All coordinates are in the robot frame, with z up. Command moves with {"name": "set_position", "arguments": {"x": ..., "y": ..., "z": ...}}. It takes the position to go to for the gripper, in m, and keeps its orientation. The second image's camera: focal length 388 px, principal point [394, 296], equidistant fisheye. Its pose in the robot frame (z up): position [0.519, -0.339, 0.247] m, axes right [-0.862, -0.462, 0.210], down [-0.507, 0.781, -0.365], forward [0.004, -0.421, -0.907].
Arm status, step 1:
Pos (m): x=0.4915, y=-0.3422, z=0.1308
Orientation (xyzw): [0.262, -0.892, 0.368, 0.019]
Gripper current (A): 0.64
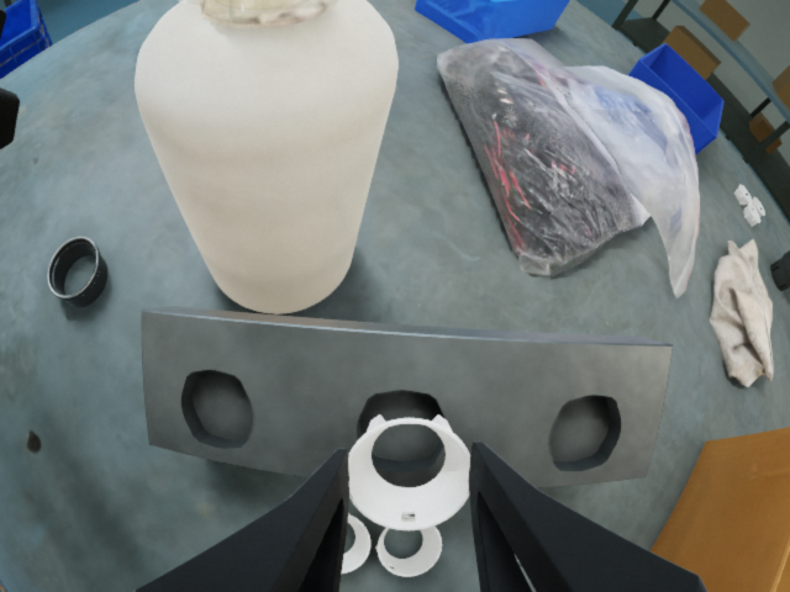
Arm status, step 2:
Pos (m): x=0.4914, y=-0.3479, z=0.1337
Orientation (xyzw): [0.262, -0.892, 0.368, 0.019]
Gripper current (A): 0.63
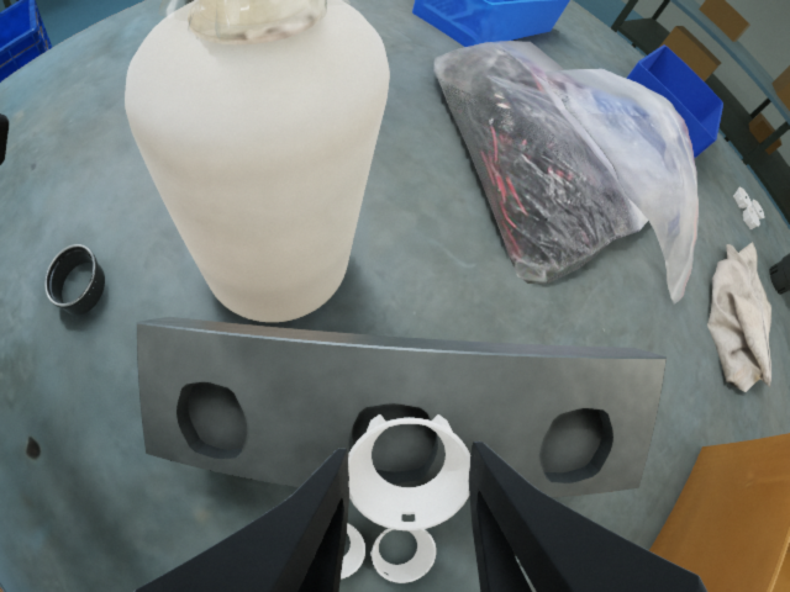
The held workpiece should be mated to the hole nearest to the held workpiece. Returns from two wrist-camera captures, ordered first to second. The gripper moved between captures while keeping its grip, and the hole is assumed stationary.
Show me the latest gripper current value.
0.63 A
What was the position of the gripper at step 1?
x=0.4915, y=-0.3422, z=0.1308
